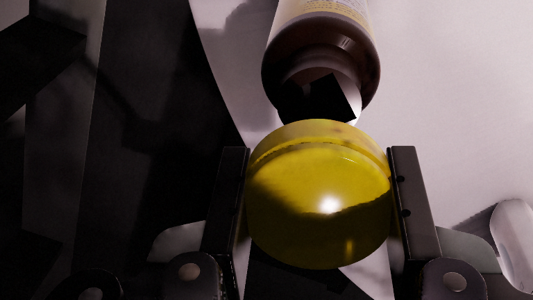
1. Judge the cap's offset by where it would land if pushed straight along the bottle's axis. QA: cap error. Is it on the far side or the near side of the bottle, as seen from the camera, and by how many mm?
Near side, 5.2 mm

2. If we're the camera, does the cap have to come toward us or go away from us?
away from us

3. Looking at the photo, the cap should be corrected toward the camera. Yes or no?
No

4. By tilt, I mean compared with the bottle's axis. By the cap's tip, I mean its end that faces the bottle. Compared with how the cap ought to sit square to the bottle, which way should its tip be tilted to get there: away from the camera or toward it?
Toward it
